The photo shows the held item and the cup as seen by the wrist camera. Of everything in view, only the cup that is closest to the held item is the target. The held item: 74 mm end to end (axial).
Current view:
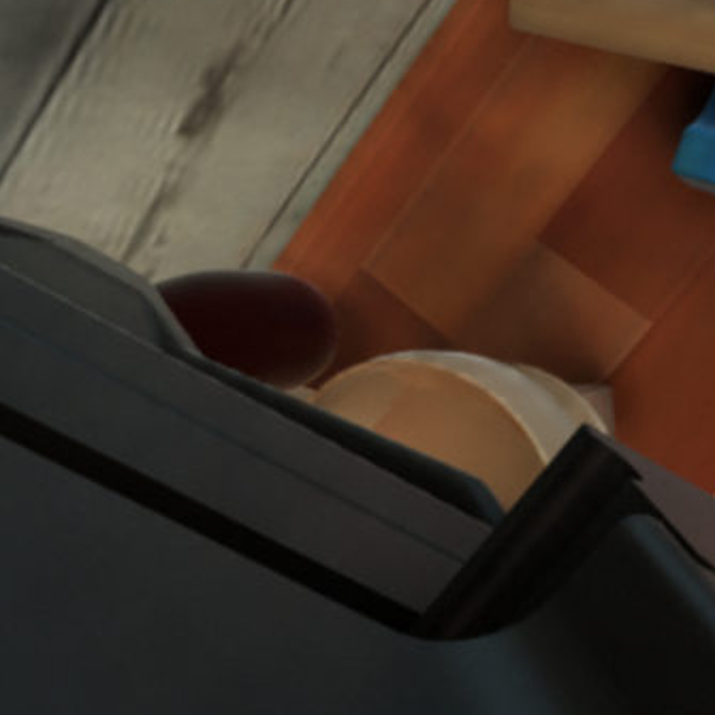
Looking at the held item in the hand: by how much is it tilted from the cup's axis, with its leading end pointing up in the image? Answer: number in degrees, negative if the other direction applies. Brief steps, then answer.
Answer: Leading end at (291, 330)
30 mm back along its center line: (189, 333)
If it were straight, that would be at (192, 334)
The difference has a component of 1.6 px up in the image
At about 7.36 px/mm, that's 1.6 / 7.36 = 0.2 mm
Its back end leans asin(0.2 / 30) = 0° that way
Answer: 0
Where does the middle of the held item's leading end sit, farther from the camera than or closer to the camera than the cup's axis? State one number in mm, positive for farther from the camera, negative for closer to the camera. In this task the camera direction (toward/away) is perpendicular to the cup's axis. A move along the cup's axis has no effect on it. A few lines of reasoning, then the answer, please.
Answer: Leading end at (291, 330), cup at (408, 507)
Gap along the axis ≈ 13.8 mm
Pushed straight in, it lands at (327, 329)
Its miss has a component of 33.4 px farther from the camera
Scale that way ≈ 5.67 px/mm
Offset = 33.4 / 5.67 = 5.9 mm
Answer: 5.9
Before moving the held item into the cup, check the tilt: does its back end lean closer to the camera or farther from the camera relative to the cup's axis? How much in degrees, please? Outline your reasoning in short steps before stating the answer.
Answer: If it were straight, the held item would be seen about 26° from end-on
It's seen about 27° from end-on
Its back end leans 27 - 26 = 1° farther from the camera, so its leading end points closer to the camera
Answer: 1° farther
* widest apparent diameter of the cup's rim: 307 px
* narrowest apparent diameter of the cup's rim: 260 px
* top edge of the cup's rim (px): (371, 367)
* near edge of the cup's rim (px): (550, 486)
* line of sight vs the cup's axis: 23°
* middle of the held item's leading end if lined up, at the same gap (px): (375, 521)
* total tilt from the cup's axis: 1°
